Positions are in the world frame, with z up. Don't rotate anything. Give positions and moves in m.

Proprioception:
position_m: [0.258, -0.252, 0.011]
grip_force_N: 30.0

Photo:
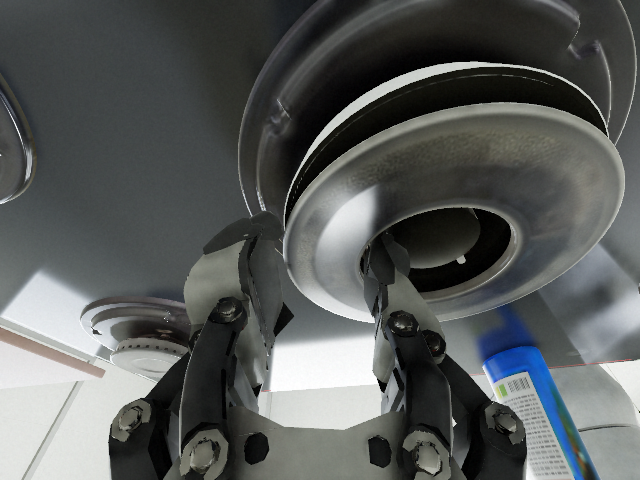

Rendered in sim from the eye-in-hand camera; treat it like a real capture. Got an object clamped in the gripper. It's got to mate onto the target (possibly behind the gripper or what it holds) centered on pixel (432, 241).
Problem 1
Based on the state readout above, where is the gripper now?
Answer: [0.258, -0.252, 0.011]
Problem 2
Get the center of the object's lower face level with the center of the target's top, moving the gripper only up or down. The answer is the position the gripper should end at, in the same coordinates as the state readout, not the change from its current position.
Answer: [0.258, -0.252, 0.009]
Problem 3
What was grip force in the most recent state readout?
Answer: 30.0 N
